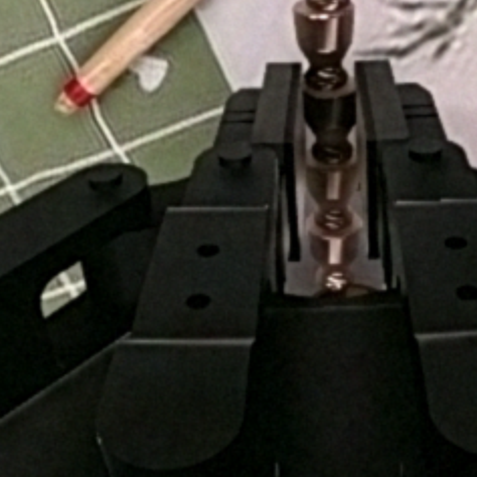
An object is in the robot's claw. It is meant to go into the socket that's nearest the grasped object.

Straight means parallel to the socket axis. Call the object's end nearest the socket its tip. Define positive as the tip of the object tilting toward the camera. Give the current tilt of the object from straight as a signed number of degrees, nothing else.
-3.3
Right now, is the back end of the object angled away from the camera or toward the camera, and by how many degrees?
Toward the camera, 3.3 degrees
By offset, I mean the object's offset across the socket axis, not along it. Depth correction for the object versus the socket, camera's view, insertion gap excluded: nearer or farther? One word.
nearer
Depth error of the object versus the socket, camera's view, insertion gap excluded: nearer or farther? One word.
farther
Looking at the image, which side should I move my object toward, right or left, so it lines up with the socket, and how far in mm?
Right, 2.5 mm
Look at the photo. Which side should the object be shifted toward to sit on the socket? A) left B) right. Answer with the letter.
B
